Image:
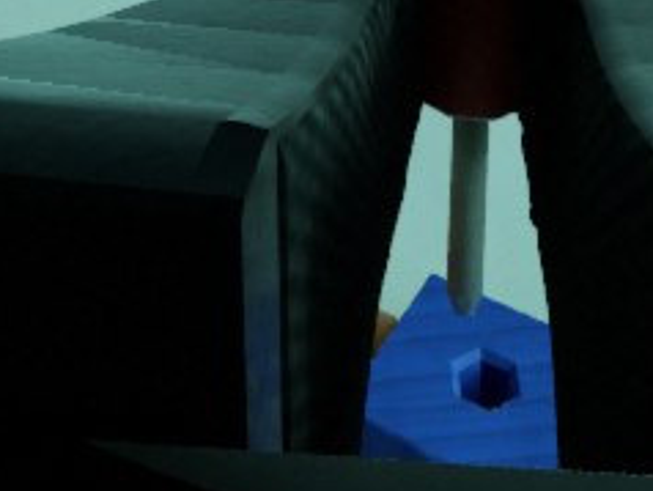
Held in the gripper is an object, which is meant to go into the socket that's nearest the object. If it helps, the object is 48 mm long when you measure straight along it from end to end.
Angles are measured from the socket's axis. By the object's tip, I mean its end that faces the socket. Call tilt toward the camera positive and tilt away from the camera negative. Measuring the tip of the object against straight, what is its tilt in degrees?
+9°
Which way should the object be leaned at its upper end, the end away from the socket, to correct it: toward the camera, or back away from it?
Toward the camera
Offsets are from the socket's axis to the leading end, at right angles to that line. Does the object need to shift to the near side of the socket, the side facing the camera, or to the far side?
near
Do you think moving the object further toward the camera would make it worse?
No
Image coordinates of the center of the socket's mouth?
(485, 378)
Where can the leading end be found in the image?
(463, 312)
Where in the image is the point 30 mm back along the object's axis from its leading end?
(473, 43)
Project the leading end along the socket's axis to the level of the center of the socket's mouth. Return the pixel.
(461, 362)
